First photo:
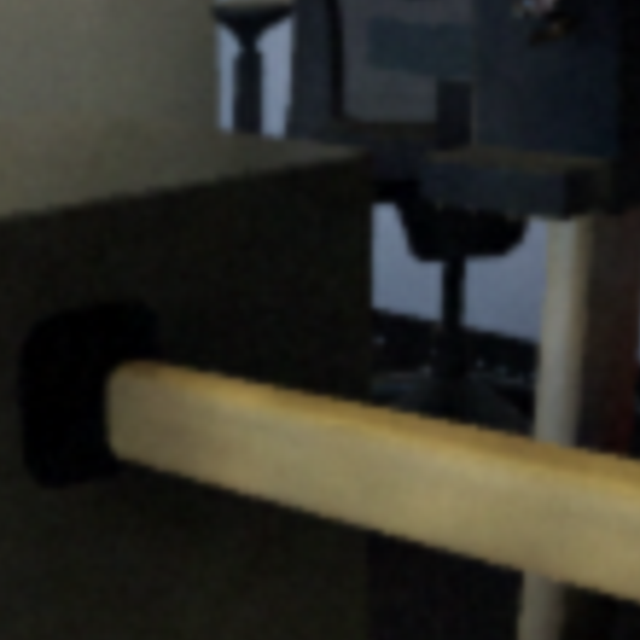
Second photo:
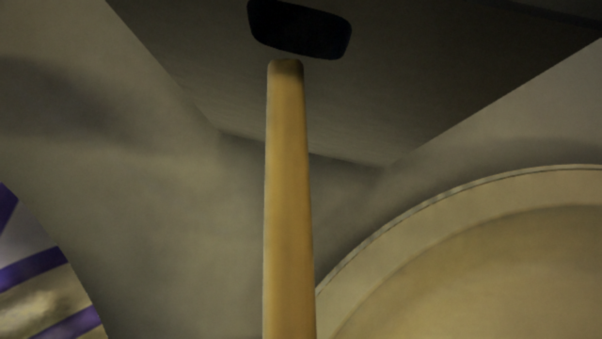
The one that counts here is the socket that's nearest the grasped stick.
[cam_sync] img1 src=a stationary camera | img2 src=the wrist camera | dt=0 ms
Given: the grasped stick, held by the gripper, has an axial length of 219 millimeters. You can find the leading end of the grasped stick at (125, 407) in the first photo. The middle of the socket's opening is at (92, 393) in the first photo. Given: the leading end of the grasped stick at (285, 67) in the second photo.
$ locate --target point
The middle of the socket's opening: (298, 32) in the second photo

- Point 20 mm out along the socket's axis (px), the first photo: (338, 496)
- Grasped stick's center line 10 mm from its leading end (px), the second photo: (287, 173)
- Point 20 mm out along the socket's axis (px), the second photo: (248, 239)
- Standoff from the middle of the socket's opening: 4 mm
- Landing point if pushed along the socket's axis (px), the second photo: (294, 30)
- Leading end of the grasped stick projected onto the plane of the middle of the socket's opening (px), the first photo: (86, 391)
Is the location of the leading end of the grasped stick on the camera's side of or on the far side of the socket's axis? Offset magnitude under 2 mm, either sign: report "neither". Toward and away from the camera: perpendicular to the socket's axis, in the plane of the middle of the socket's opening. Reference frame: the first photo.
neither
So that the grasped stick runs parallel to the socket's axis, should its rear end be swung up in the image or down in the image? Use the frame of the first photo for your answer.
Down
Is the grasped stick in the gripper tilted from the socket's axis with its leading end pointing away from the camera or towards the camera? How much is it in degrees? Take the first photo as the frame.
12° towards
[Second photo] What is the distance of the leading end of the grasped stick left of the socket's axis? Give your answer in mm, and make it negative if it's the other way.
0
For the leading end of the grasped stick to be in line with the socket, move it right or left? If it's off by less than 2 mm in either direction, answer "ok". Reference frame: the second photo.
ok
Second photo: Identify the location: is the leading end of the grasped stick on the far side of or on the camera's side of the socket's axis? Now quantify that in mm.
0 mm
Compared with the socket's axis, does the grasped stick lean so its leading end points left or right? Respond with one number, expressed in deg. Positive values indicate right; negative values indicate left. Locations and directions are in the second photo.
-14
